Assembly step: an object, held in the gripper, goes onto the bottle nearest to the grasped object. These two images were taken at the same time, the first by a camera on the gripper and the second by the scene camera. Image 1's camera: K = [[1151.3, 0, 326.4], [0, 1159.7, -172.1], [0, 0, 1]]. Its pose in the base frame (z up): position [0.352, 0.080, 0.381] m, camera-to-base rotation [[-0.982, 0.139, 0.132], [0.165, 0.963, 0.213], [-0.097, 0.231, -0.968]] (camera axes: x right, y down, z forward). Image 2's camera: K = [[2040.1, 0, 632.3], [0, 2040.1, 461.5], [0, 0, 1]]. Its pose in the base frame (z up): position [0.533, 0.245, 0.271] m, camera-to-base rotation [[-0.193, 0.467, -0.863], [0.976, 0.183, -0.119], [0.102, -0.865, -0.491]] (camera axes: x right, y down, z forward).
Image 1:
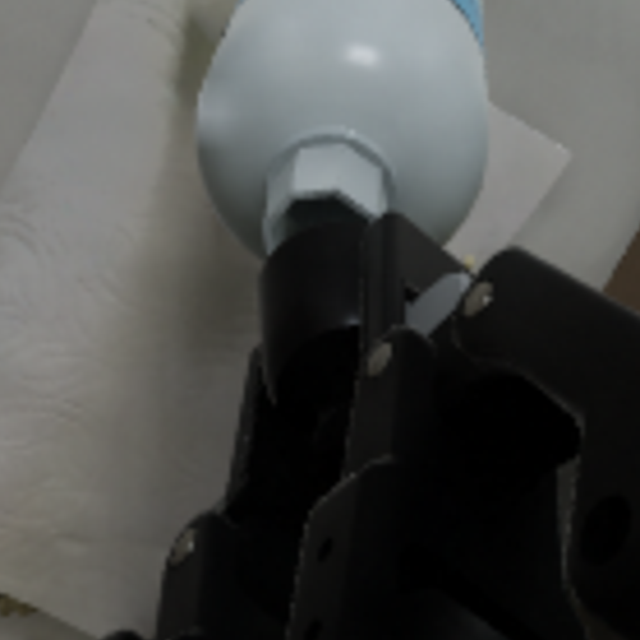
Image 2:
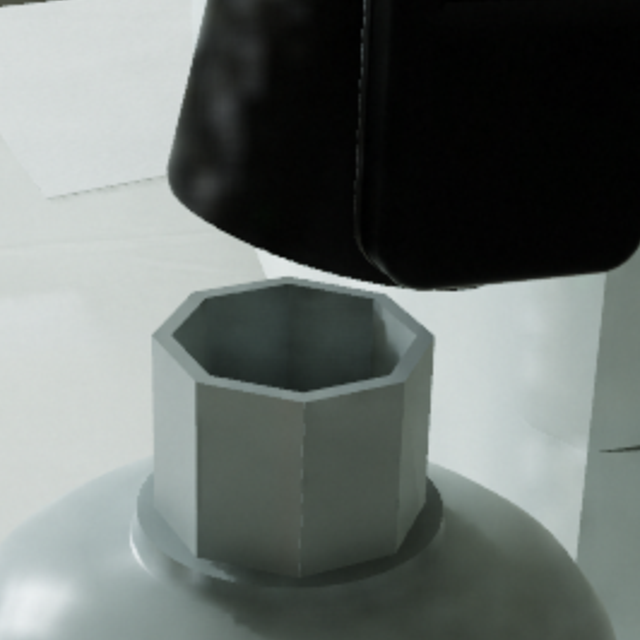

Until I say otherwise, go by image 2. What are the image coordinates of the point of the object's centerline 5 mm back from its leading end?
(351, 170)

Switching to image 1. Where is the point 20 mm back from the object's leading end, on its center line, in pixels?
(351, 373)

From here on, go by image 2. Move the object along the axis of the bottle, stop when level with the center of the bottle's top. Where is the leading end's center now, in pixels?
(331, 326)

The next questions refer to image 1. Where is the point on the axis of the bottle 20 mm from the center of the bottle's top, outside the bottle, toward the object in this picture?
(310, 313)

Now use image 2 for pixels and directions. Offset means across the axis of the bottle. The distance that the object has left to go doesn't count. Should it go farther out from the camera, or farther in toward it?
Farther in toward the camera, 1.9 mm.

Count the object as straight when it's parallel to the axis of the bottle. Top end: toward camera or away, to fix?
toward

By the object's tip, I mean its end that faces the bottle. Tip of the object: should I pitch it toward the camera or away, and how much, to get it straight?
Away, 7.6°

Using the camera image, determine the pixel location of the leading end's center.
(334, 228)

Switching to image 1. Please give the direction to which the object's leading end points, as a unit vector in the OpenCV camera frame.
[-0.13, -0.36, 0.92]

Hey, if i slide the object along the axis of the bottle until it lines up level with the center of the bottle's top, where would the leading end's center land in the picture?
(338, 252)

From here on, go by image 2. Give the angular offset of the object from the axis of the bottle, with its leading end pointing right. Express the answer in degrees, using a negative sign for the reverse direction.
-13.1

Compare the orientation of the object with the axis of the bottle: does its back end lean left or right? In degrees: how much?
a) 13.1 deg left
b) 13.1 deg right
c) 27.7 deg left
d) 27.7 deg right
b

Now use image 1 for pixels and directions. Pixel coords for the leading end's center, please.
(334, 281)

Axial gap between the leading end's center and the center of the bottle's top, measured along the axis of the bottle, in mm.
8.7 mm

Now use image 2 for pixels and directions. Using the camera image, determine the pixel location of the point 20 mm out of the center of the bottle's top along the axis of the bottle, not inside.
(300, 100)

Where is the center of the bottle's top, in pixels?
(295, 335)

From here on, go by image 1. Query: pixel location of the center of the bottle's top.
(322, 242)
